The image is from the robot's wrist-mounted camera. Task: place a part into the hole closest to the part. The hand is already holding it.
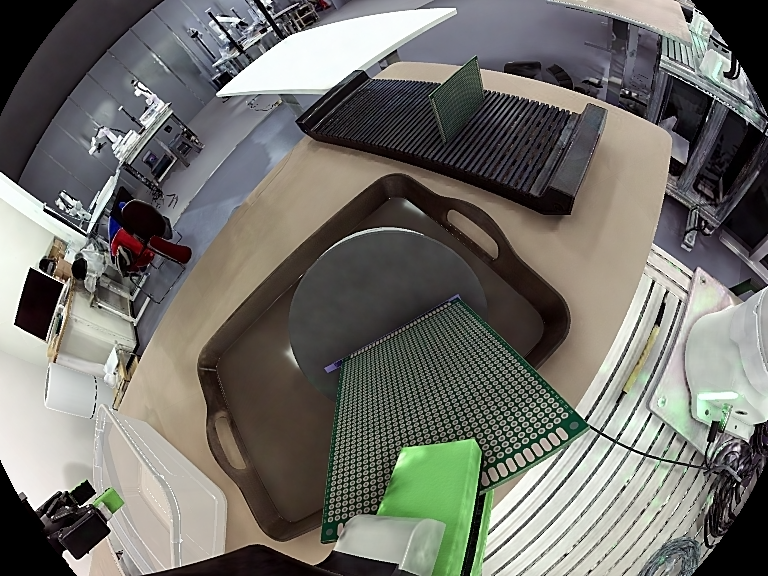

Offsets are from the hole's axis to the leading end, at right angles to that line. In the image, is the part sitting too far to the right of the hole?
Yes

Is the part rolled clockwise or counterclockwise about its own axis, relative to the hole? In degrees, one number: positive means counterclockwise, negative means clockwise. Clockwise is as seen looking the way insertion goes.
-1

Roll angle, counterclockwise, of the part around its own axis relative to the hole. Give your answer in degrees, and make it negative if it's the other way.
-1

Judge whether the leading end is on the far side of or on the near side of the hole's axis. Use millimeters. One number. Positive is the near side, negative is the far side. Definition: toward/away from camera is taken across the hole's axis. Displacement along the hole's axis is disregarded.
3

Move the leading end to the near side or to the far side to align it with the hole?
Far side

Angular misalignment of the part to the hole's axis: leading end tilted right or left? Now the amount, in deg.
Left, 1 deg

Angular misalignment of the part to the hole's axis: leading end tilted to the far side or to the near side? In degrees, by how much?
Far side, 1 deg
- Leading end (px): (400, 329)
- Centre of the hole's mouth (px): (390, 335)
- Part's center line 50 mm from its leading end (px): (412, 372)
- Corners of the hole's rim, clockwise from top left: (333, 363), (448, 300), (450, 305), (336, 367)
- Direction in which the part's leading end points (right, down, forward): [-0.06, -0.24, 0.97]
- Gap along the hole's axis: 2 mm
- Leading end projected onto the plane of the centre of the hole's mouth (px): (399, 328)
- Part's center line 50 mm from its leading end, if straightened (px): (411, 373)
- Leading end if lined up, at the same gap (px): (391, 337)
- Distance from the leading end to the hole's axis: 7 mm
